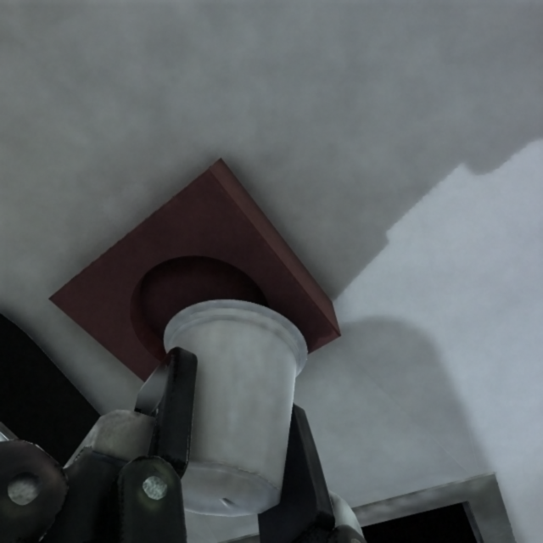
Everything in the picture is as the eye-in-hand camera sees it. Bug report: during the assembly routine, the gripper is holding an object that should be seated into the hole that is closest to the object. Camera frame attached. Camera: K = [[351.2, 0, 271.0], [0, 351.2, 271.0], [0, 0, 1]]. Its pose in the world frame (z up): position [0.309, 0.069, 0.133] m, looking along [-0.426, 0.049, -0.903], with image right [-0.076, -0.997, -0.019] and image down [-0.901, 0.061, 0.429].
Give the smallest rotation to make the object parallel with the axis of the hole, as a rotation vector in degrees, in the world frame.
[4, 13, 0]

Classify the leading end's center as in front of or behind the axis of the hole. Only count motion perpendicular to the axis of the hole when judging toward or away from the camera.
Behind

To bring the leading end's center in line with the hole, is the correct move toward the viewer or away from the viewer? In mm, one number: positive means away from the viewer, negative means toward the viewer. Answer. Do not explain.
-3.4

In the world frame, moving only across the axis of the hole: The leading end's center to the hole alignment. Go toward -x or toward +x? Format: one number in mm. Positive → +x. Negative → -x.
8.3

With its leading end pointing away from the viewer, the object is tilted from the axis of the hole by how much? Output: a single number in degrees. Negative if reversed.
-13.9

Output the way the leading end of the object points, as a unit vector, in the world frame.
[0.23, -0.07, -0.97]

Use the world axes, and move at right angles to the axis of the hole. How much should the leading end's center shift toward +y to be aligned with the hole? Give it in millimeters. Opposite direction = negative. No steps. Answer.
12.7

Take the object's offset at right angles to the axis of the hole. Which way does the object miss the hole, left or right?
right

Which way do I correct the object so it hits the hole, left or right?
left
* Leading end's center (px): (235, 348)
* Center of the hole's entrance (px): (200, 320)
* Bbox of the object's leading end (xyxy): [164, 296, 307, 388]
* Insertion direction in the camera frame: [0.02, -0.43, 0.90]
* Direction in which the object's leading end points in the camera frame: [0.07, -0.63, 0.77]
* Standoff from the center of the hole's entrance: 6.6 mm
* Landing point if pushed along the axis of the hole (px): (237, 337)
